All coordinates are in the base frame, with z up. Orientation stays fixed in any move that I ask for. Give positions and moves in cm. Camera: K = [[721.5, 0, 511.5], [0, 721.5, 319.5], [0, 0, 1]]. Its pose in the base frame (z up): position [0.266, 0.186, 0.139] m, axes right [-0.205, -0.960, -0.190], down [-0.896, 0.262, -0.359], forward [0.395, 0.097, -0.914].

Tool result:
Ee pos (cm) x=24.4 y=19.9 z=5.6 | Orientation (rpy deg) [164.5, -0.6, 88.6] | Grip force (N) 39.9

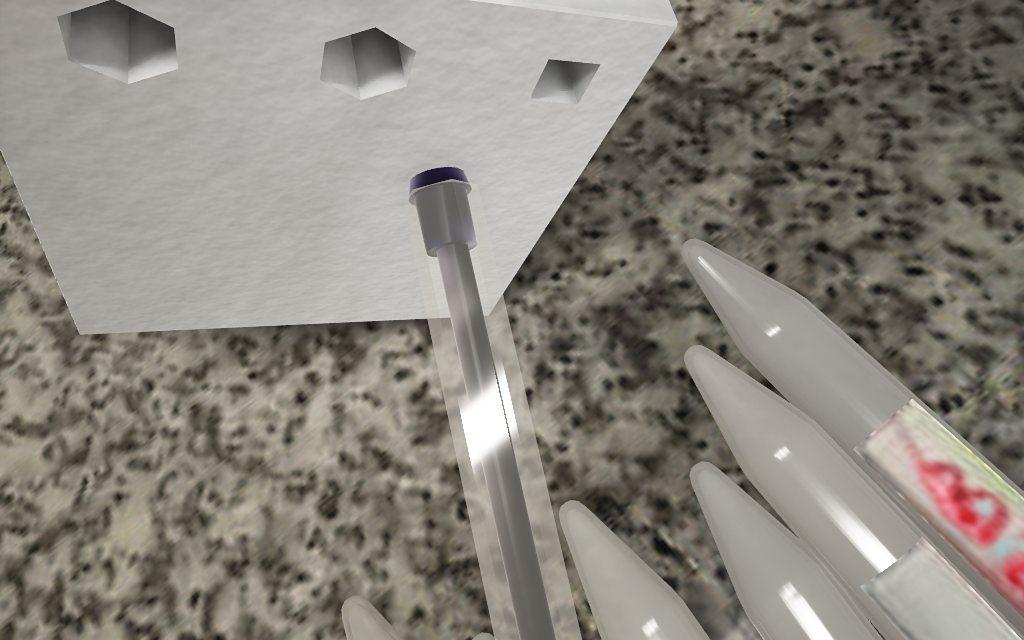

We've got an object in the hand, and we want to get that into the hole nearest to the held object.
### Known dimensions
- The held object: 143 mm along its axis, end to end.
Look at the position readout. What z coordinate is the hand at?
5.6
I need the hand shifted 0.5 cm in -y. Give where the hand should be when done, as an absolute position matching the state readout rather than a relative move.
x=24.4 y=19.4 z=5.6
